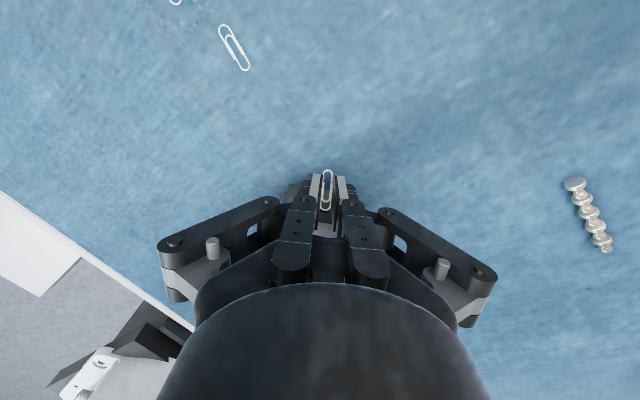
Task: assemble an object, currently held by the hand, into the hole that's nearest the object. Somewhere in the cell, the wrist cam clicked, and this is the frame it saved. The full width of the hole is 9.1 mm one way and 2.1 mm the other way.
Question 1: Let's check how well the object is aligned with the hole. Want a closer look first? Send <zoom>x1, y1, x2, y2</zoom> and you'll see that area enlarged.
<zoom>280, 140, 380, 240</zoom>
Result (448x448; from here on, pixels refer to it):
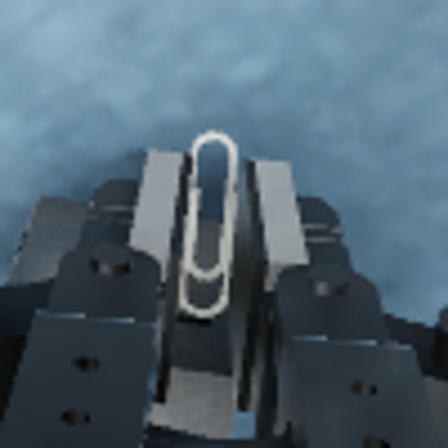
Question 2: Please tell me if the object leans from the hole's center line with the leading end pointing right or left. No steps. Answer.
right
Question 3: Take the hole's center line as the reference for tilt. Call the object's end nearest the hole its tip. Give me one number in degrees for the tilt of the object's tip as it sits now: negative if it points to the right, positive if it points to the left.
-4°
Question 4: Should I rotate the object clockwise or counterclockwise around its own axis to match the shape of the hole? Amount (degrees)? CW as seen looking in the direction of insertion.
Unclear from this view: somewhere between 19° clockwise and 18° counterclockwise. I'd look again from closer, or from another side.
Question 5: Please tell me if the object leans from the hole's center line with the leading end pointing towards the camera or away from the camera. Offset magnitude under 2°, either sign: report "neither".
towards
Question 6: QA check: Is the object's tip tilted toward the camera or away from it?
The tip is tilted 19° toward the camera.
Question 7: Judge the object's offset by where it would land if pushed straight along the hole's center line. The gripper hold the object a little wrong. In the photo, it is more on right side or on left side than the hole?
Right side
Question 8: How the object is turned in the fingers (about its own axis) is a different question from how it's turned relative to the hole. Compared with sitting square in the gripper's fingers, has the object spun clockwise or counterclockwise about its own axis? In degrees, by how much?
Unclear from this view: probably between 27° clockwise and 10° counterclockwise. A closer look or another angle would help.
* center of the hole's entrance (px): (182, 318)
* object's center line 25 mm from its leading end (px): (217, 156)
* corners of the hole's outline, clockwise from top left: (153, 311), (211, 319), (211, 326), (152, 318)
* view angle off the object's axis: 77°
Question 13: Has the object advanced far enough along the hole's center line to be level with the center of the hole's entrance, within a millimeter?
yes
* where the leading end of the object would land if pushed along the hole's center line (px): (200, 321)
